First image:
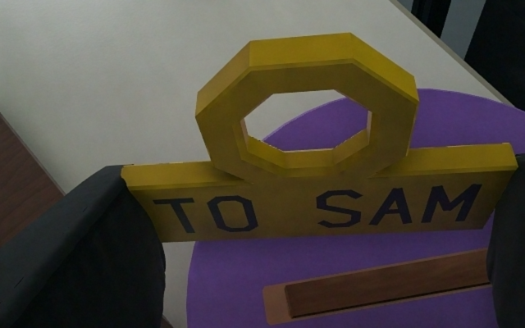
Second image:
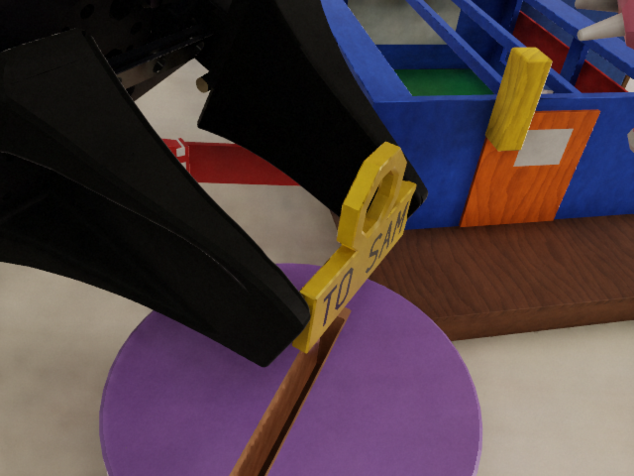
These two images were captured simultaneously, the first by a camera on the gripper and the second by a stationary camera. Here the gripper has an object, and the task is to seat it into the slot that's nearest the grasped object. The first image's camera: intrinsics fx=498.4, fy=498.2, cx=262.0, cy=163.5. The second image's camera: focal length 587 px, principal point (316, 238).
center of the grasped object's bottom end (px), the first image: (313, 225)
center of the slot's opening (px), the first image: (427, 277)
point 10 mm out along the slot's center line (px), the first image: (437, 257)
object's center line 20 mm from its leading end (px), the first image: (308, 152)
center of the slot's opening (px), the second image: (295, 387)
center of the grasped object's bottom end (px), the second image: (353, 284)
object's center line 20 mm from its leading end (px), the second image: (368, 219)
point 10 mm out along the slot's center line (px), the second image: (298, 360)
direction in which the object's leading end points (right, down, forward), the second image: [-0.12, 0.76, 0.64]
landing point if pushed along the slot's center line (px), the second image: (343, 338)
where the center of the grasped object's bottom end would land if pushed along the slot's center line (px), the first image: (316, 269)

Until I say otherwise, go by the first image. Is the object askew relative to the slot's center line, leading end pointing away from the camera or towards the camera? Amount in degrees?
2 degrees towards

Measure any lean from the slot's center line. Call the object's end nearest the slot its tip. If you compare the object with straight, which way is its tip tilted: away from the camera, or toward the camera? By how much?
Toward the camera, 2 degrees

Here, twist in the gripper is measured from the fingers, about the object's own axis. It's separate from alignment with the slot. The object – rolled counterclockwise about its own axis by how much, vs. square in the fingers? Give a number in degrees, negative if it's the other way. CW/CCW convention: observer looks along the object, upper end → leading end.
0

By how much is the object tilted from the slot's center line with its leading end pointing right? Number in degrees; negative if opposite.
1

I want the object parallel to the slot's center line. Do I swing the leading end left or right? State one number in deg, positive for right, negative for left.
-1

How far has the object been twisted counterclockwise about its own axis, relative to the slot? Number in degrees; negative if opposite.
-8

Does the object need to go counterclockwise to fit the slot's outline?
Yes

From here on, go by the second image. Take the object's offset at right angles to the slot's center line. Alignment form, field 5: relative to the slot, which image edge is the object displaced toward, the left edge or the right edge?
Right edge

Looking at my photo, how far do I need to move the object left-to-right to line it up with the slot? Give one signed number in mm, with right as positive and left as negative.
-10.2 mm
